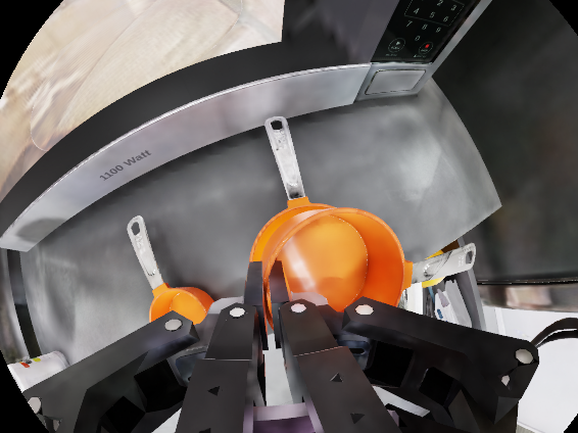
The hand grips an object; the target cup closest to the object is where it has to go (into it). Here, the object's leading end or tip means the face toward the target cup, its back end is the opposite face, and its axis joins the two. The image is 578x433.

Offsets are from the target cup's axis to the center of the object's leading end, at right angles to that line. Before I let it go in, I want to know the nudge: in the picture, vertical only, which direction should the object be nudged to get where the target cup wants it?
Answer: Up
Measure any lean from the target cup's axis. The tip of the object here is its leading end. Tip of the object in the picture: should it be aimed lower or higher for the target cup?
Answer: lower
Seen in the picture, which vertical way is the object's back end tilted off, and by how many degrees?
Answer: Down, 15°
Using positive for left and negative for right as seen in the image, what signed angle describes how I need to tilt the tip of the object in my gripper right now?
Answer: -10°
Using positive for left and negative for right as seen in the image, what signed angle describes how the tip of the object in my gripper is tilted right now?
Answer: 10°
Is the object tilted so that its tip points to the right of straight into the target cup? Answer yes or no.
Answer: no
